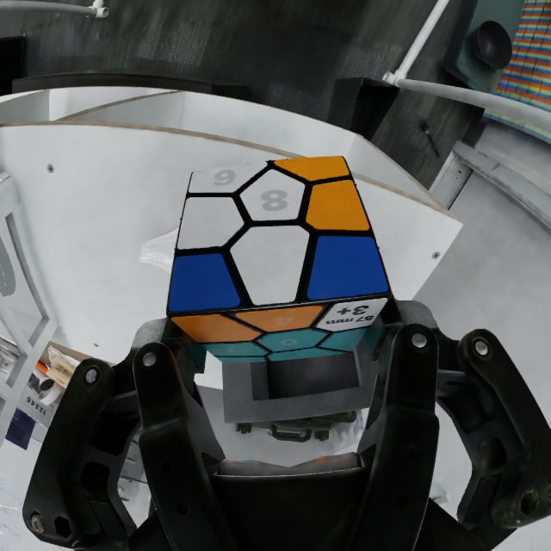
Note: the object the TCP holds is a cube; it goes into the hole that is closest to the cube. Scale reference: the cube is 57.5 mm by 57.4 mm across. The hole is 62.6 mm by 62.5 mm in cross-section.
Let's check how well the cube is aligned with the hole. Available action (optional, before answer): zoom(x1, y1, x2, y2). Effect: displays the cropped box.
zoom(140, 180, 470, 510)
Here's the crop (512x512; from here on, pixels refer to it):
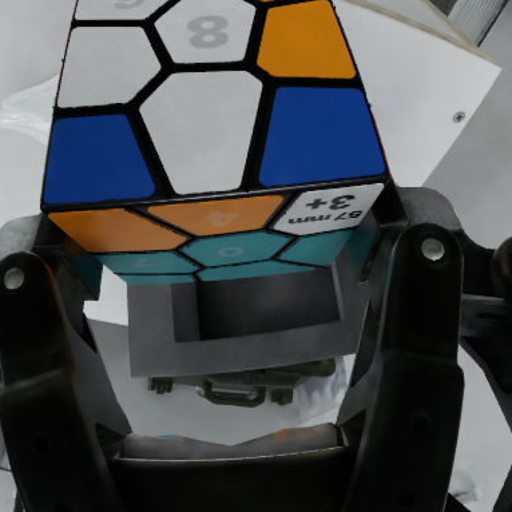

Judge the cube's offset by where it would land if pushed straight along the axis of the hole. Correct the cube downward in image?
Yes

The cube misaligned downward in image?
No

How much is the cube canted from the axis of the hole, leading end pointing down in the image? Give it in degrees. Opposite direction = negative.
1.2

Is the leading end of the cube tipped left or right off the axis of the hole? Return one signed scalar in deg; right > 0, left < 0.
-10.5

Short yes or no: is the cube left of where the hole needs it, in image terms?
Yes

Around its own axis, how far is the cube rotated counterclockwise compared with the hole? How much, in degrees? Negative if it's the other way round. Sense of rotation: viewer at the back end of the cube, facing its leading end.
-1.3
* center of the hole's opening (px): (247, 252)
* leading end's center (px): (220, 186)
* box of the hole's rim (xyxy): [166, 163, 345, 343]
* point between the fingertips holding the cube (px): (213, 128)
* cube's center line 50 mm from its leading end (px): (205, 81)
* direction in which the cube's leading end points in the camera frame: [0.08, 0.50, 0.86]
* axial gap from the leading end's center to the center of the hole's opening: 39 mm
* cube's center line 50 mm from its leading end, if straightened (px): (161, 90)
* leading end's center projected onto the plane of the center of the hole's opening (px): (244, 226)
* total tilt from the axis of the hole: 10.5°
